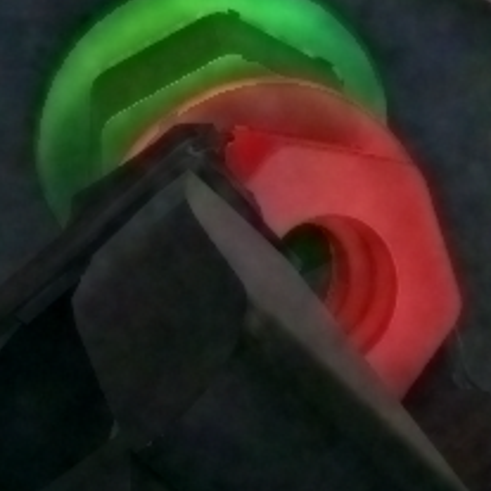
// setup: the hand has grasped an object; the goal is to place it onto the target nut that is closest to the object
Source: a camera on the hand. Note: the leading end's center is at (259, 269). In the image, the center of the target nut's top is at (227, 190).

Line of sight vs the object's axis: 27°
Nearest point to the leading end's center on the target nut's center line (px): (243, 243)
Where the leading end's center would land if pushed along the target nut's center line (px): (243, 216)
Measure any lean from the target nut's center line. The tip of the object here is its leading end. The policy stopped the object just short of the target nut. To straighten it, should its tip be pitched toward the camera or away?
Its tip should be pitched toward the camera.
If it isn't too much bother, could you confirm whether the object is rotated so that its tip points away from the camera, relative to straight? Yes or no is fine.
Yes
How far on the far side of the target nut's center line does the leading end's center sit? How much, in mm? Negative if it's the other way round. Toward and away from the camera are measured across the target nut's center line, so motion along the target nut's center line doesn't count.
3.0
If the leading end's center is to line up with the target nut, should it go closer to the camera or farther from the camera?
Closer
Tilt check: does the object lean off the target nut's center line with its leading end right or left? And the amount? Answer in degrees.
22° left
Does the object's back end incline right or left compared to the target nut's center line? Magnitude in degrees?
22° right
